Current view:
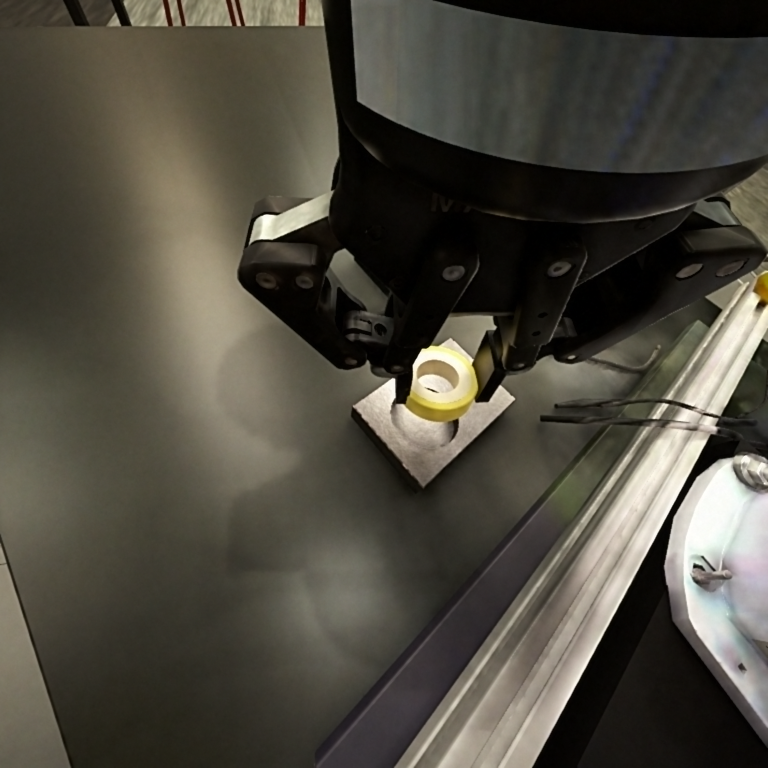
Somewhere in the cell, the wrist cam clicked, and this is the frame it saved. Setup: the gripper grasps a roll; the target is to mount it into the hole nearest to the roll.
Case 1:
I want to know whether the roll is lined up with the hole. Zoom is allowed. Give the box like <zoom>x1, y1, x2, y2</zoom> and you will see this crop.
<zoom>340, 350, 500, 510</zoom>
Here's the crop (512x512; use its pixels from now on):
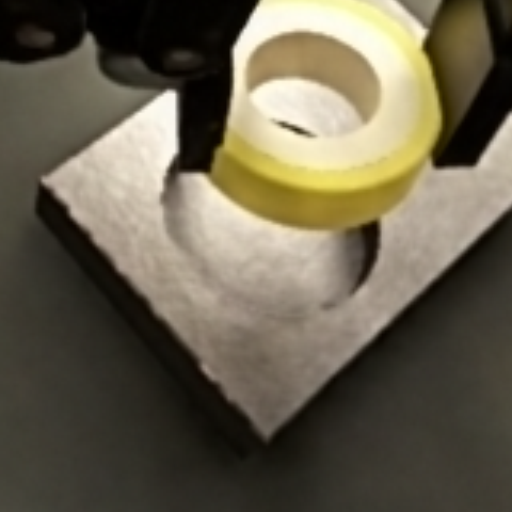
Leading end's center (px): (301, 129)
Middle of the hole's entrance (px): (271, 211)
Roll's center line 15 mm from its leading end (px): (315, 82)
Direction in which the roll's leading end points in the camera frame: [-0.02, 0.53, 0.85]
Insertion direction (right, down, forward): [-0.16, 0.47, 0.87]
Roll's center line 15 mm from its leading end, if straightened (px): (328, 87)
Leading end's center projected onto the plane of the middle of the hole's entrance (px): (259, 192)
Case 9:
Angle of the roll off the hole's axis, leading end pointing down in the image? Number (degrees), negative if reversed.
3
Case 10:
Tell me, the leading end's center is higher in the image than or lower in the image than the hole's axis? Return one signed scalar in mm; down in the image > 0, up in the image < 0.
-4
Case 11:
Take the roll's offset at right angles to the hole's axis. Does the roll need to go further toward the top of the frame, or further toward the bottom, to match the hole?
Further toward the bottom
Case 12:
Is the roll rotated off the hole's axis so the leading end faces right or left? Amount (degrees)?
Right, 8 deg
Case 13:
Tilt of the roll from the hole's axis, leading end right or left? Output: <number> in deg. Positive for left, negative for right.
-8
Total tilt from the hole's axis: 9 deg
